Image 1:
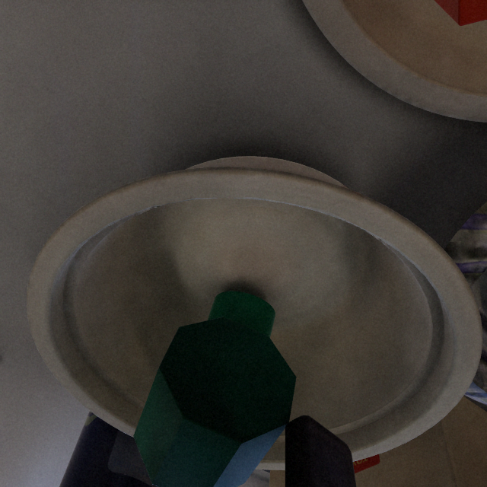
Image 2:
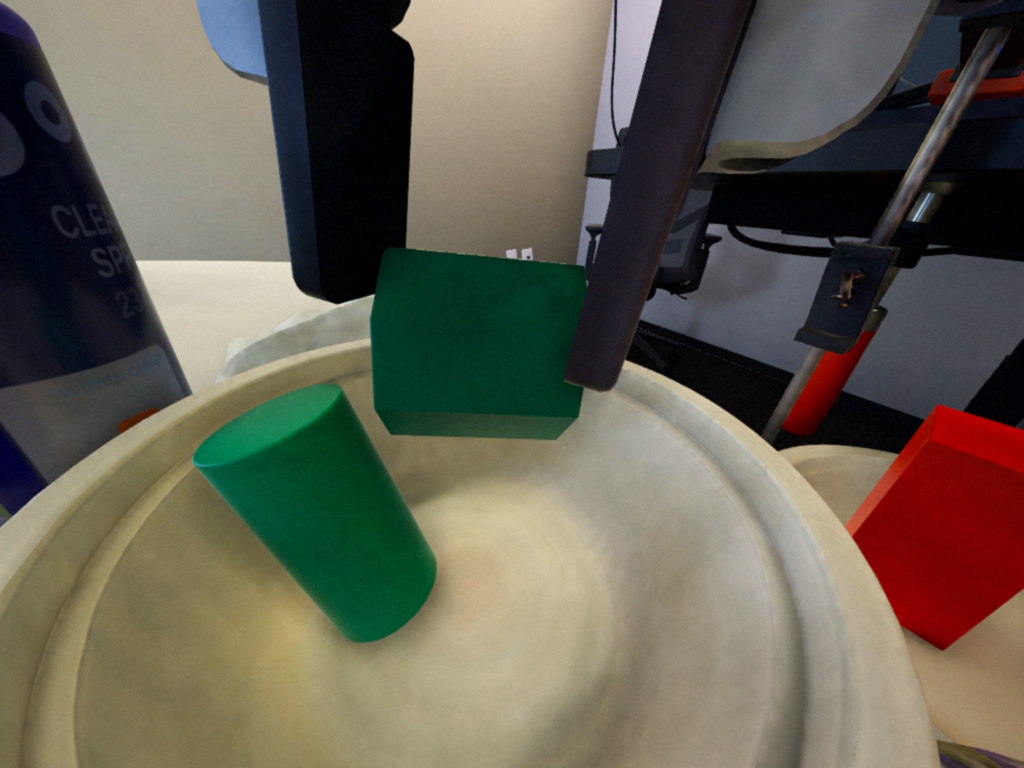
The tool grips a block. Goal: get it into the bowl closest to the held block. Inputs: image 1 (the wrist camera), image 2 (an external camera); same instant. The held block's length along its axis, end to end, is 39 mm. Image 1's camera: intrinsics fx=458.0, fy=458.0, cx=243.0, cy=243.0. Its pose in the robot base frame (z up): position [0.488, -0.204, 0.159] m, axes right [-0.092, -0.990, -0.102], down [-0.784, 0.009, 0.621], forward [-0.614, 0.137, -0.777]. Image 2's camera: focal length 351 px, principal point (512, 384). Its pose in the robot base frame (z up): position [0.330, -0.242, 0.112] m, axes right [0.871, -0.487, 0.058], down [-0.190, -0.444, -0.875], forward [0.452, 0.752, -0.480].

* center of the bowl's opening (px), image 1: (244, 363)
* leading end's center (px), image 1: (228, 361)
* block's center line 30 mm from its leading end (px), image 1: (202, 438)
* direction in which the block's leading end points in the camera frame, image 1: [0.22, -0.53, 0.82]
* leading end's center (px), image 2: (476, 421)
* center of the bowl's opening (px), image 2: (465, 447)
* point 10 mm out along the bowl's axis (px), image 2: (465, 412)
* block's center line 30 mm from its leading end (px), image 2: (483, 297)
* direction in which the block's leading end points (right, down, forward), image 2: [-0.09, 0.93, 0.34]
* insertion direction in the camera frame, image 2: [-0.06, 0.88, 0.48]
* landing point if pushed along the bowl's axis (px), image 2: (475, 431)
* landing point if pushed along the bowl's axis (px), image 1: (229, 354)

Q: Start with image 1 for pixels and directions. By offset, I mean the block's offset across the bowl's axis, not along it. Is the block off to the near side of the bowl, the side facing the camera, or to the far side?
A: near

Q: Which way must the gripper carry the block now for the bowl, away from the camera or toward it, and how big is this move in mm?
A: Away from the camera, 3.8 mm.

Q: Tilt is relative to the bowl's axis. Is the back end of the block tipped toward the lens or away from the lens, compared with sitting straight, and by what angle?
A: Toward the lens, 5°

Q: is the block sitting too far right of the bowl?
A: no

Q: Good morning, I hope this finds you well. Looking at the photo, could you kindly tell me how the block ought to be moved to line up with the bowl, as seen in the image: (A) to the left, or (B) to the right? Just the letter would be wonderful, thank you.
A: B

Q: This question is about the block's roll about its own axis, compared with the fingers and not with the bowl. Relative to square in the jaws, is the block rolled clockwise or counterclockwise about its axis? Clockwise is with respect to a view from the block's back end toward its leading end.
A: counterclockwise

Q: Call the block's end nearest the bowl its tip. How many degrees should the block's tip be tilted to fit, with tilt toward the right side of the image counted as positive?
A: -7°

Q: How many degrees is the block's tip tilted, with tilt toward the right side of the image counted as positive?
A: 7°
